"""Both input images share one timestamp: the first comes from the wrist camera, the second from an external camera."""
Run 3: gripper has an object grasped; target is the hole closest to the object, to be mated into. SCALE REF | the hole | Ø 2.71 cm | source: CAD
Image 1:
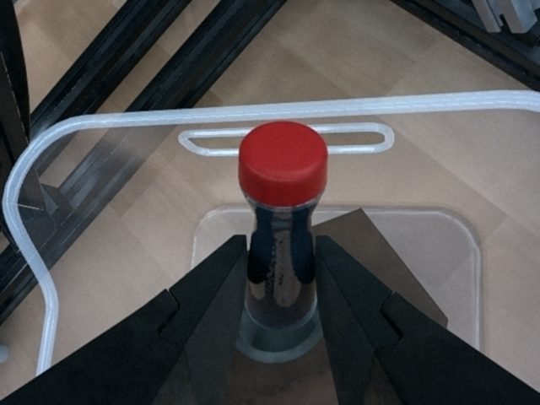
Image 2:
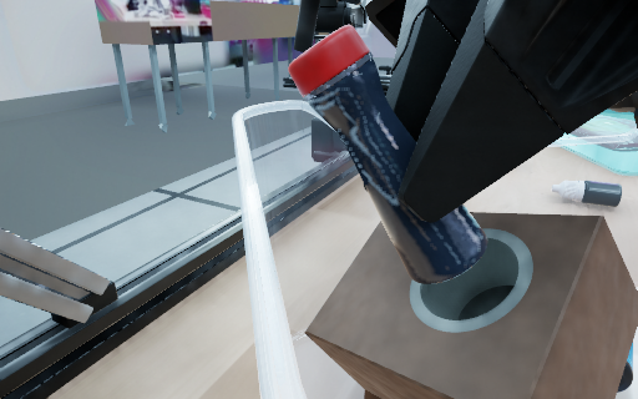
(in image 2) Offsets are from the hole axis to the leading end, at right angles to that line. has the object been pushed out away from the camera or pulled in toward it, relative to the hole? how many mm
pushed out away from the camera, 2.2 mm
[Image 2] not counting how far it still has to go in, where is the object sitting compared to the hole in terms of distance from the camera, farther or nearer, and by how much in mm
farther, 2.2 mm
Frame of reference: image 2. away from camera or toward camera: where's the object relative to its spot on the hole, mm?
away from camera, 2.2 mm
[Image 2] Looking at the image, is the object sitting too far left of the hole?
Yes
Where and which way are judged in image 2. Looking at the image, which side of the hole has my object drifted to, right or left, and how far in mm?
Left, 1.0 mm
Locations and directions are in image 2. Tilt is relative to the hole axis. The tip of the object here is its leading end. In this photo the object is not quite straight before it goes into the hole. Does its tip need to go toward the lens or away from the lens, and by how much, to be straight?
Away from the lens, 12.0°
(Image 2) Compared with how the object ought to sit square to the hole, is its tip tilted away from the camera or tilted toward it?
Toward it
